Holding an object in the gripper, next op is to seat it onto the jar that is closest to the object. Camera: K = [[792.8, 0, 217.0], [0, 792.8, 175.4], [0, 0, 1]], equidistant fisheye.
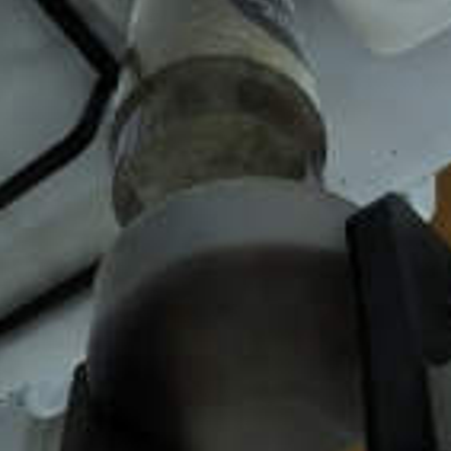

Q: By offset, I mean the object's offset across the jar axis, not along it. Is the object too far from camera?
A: No
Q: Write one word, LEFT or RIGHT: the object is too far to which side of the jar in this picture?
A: RIGHT
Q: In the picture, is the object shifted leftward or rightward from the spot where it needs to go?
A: It's shifted rightward.
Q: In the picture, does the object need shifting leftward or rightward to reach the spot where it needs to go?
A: It needs shifting leftward.
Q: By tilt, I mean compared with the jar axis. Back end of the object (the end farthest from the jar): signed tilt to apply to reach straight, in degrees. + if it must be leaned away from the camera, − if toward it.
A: 2°
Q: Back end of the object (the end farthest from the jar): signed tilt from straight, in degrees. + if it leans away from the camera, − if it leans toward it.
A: -2°
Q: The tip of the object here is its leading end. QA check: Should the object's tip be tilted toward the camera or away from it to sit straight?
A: The tip should be tilted 2° toward the camera.
